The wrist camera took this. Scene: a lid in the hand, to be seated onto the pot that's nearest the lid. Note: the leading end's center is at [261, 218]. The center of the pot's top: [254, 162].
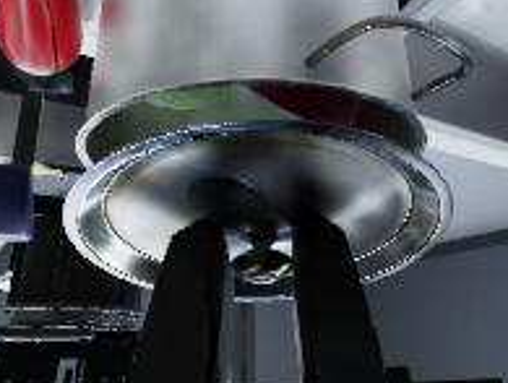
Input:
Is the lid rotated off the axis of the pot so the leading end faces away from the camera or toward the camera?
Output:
Away

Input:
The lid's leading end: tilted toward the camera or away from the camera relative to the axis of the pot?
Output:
Away

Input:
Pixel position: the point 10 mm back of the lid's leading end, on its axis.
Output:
[261, 253]

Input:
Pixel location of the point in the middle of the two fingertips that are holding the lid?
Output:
[261, 233]

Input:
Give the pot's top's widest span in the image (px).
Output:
352 px

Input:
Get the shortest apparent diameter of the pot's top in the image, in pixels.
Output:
124 px

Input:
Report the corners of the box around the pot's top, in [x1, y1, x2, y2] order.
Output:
[74, 81, 426, 205]

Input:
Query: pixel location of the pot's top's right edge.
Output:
[420, 159]

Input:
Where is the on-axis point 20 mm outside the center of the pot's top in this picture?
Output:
[255, 234]

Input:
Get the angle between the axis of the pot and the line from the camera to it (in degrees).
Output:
70.4°

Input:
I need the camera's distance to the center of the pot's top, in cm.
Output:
13.9 cm

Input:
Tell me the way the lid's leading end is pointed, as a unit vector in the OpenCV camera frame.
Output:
[-0.04, -0.81, 0.59]

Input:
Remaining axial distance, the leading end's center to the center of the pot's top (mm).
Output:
15.8 mm

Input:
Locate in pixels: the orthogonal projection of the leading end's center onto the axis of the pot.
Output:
[255, 218]

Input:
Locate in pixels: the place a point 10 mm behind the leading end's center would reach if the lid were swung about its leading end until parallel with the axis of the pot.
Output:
[262, 256]

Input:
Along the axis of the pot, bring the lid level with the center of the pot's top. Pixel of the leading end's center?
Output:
[260, 162]
